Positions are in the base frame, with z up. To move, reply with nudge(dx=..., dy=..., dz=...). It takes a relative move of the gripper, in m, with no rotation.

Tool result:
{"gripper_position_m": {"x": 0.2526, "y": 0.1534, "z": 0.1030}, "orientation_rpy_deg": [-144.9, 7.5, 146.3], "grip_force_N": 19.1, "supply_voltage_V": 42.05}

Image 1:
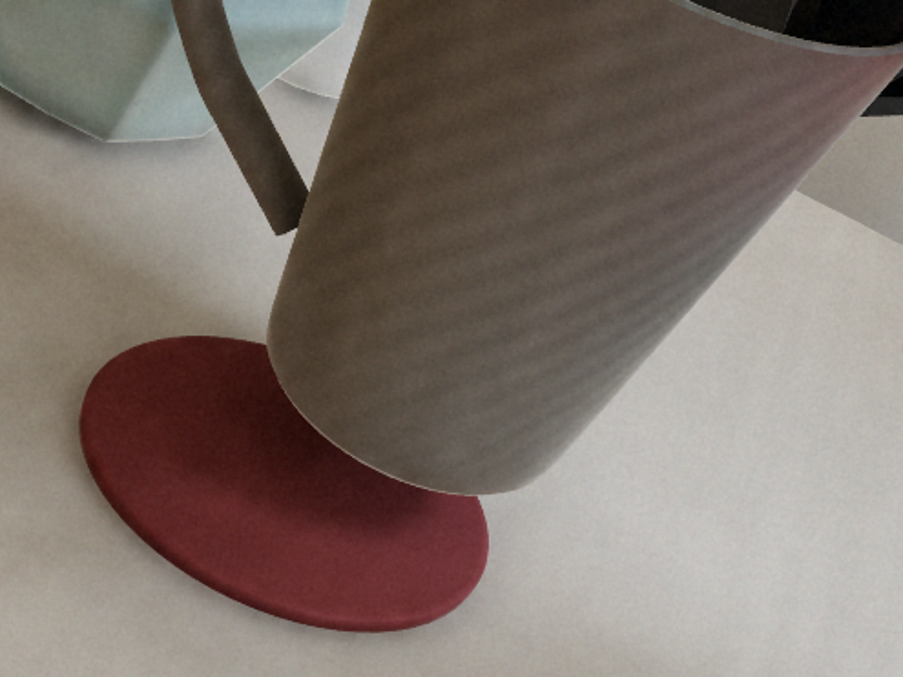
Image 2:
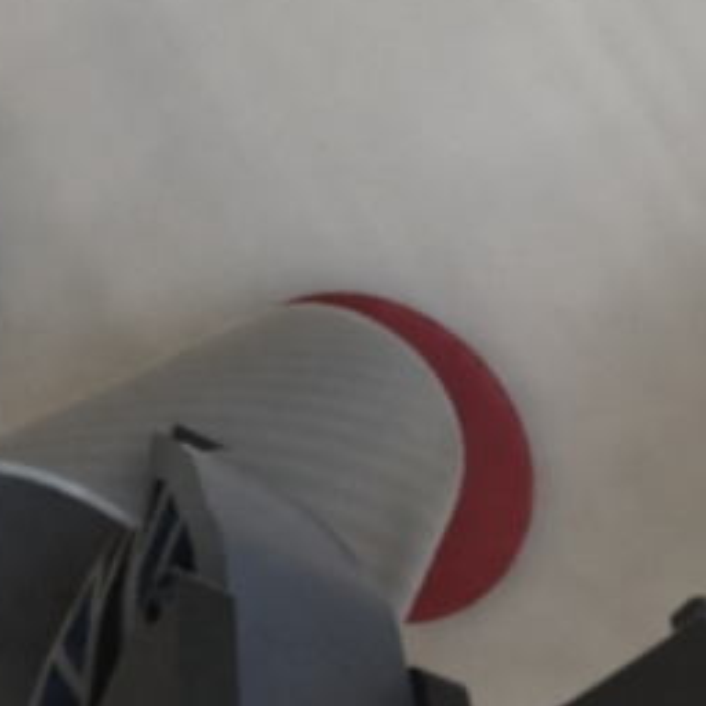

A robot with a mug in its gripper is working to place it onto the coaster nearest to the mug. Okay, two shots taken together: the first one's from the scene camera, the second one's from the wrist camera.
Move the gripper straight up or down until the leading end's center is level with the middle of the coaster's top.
nudge(dx=0.0000, dy=0.0000, dz=-0.0207)
